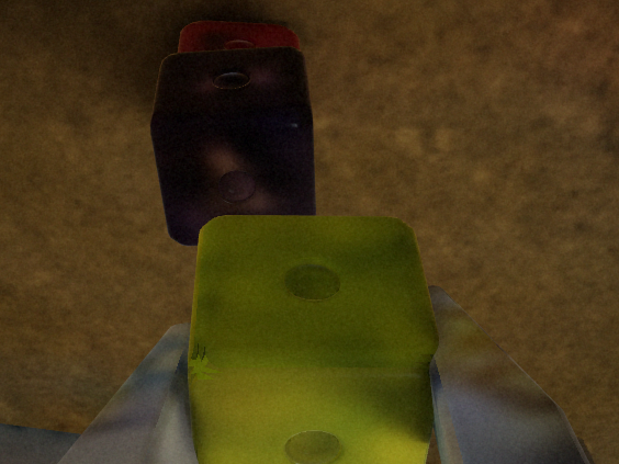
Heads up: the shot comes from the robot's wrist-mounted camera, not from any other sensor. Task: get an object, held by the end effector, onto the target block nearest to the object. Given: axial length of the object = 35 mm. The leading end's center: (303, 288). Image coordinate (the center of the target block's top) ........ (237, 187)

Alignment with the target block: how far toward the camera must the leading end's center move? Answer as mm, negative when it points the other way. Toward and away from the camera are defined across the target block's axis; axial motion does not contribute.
-9.4

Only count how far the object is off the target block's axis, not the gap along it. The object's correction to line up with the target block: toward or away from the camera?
Away

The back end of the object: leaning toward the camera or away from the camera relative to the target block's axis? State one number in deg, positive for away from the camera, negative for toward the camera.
0

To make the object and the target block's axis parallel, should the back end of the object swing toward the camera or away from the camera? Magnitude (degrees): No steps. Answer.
0°

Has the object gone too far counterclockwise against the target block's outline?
No

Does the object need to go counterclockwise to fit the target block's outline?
Yes

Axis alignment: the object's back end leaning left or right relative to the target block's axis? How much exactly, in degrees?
1° left

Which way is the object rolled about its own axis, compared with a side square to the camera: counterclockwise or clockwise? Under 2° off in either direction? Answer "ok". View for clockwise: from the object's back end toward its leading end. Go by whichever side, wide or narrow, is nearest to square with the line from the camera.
Clockwise

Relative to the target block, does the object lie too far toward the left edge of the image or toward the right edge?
It lies too far toward the right edge.

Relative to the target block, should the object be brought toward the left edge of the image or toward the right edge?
It should be brought toward the left edge.

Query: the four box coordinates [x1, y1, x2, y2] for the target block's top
[150, 116, 314, 250]

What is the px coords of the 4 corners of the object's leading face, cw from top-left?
(202, 209), (411, 210), (389, 356), (208, 355)

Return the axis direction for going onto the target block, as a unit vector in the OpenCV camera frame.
[-0.04, -0.63, 0.77]

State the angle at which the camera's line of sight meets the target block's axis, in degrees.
35

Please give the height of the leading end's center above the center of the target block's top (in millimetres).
45.7

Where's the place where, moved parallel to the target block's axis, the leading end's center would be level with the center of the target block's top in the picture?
(292, 150)
